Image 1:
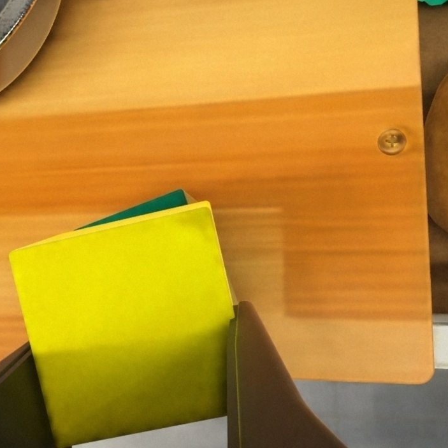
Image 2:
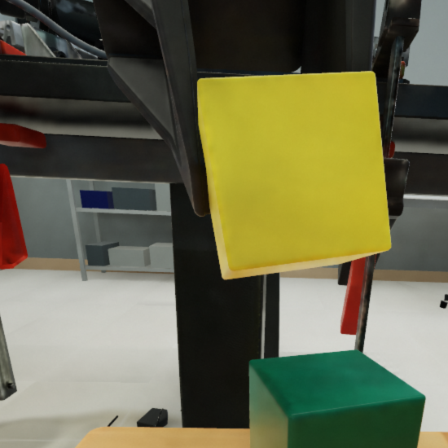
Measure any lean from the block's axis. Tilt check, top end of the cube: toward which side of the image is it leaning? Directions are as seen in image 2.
Left
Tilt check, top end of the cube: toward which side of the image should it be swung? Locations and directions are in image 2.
Right
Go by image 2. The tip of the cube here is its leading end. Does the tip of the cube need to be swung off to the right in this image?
No.
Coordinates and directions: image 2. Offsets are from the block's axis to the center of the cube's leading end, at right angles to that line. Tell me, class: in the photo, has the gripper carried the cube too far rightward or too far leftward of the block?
It has carried it too far leftward.
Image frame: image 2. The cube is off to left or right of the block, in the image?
Left
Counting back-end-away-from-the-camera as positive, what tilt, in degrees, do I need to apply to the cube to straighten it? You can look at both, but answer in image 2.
-10 degrees
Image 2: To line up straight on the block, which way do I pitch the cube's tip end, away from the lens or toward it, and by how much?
Away from the lens, 10°
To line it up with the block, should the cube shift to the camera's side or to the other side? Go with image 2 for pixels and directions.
the camera's side
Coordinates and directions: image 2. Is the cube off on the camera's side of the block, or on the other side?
the other side
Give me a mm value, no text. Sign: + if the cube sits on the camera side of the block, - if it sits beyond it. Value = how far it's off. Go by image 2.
-5.2
